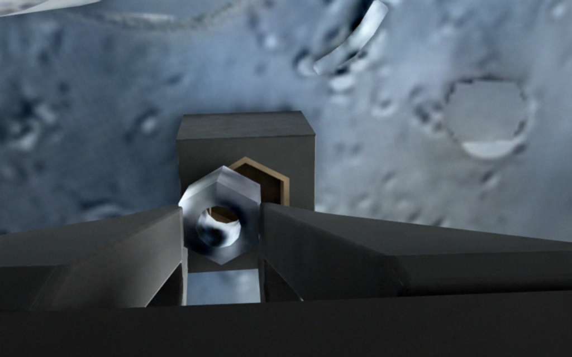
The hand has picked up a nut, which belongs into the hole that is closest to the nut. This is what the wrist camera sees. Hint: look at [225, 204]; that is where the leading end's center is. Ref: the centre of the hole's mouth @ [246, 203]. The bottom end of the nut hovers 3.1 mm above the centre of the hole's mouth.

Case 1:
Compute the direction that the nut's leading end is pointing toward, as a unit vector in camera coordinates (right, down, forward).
[0.00, -0.29, 0.96]
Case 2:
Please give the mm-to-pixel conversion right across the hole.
4.7
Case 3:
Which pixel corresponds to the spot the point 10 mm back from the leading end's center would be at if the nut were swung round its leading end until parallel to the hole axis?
[225, 224]
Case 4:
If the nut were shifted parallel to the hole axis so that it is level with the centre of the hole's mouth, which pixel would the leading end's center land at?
[225, 199]
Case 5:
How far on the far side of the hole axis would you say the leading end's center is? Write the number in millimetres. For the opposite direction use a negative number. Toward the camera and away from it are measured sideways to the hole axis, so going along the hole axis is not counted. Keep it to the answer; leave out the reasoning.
-1
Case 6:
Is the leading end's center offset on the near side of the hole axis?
Yes
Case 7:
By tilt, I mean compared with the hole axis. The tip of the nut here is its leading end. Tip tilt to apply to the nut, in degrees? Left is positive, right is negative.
+6°
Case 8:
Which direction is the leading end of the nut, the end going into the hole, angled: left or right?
right
